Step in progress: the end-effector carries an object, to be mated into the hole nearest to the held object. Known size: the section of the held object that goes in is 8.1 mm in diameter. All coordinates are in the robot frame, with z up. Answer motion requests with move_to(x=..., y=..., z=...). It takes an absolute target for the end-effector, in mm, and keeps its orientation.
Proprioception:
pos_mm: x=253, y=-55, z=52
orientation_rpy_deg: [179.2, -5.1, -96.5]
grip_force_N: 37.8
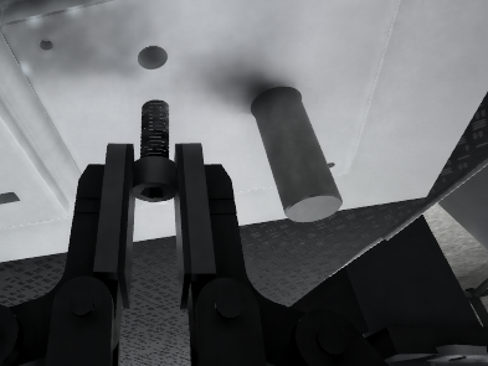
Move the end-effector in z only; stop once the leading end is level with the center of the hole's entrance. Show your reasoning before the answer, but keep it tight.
Now at x=253, y=-55, z=52
Move by x=0, y=0, z=-12
x: 253 + 0 = 253
y: -55 + 0 = -55
z: 52 - 12 = 40
=> move_to(x=253, y=-55, z=40)
